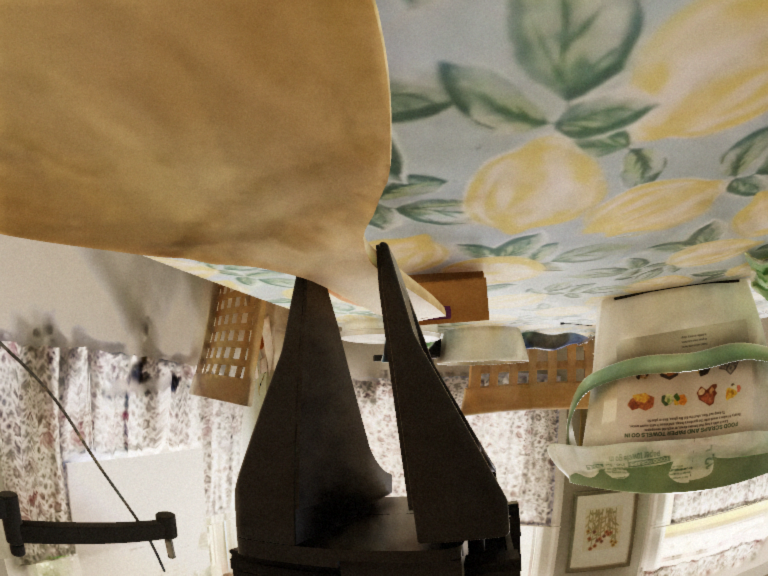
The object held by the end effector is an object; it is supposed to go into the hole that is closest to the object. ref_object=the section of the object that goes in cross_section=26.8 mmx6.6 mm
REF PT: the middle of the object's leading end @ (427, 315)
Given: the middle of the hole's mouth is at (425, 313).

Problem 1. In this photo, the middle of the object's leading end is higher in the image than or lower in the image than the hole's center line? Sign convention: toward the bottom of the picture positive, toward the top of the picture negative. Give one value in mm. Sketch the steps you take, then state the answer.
Leading end at (427, 315), hole at (425, 313)
Gap along the axis ≈ 7.9 mm
Pushed straight in, it lands at (428, 314)
Its miss has a component of 1.2 px toward the bottom of the picture
Scale that way ≈ 1.46 px/mm
Offset = 1.2 / 1.46 = 0.8 mm
=> 0.8

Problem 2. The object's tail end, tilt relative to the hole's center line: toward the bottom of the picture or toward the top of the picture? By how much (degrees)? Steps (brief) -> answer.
Leading end at (427, 315)
50 mm back along its center line: (412, 308)
If it were straight, that would be at (418, 318)
The difference has a component of 10.3 px toward the top of the picture
At about 1.87 px/mm, that's 10.3 / 1.87 = 5.5 mm
Its tail end leans asin(5.5 / 50) = 6° that way, so its leading end points toward the bottom of the picture
=> up, 6 degrees

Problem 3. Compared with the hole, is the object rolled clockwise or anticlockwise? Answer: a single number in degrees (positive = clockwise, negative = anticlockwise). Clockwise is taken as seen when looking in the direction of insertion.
-7

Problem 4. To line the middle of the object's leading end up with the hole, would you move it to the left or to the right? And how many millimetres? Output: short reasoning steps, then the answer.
Leading end at (427, 315), hole at (425, 313)
Gap along the axis ≈ 7.9 mm
Pushed straight in, it lands at (428, 314)
Its miss has a component of 2.4 px to the right
Scale that way ≈ 1.45 px/mm
Offset = 2.4 / 1.45 = 1.7 mm
=> left, 1.7 mm

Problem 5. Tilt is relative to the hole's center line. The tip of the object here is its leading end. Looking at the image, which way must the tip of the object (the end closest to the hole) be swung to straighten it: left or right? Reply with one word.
left

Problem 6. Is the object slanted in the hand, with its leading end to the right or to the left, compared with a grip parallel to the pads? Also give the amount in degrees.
right, 2 degrees

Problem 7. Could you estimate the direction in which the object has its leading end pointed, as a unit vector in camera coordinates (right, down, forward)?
[0.27, 0.15, 0.95]
